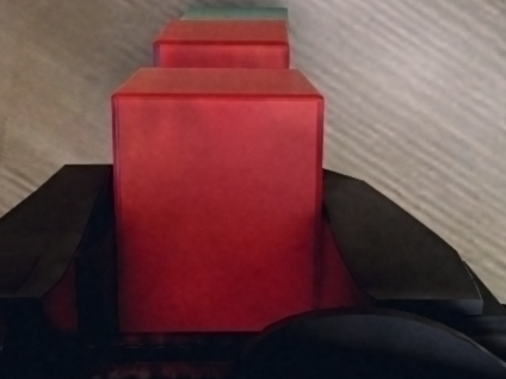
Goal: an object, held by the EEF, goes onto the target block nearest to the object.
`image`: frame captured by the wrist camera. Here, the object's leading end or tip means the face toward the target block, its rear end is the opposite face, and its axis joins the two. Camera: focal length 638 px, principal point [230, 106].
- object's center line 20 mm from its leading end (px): [219, 267]
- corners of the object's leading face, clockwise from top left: [139, 67], [300, 67], [294, 364], [146, 365]

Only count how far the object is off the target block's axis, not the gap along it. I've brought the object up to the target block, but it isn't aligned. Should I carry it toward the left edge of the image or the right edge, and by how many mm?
The left edge, 1.8 mm

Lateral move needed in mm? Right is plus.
-1.8 mm
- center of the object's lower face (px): [220, 222]

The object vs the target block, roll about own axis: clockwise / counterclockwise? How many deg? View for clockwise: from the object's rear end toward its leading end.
0 degrees

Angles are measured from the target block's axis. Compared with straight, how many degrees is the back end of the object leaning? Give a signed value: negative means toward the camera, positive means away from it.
-6°

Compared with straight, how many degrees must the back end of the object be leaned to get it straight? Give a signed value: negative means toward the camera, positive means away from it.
+6°
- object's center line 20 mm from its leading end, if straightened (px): [210, 278]
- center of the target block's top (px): [221, 168]

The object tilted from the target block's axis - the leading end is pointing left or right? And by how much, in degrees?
left, 3 degrees
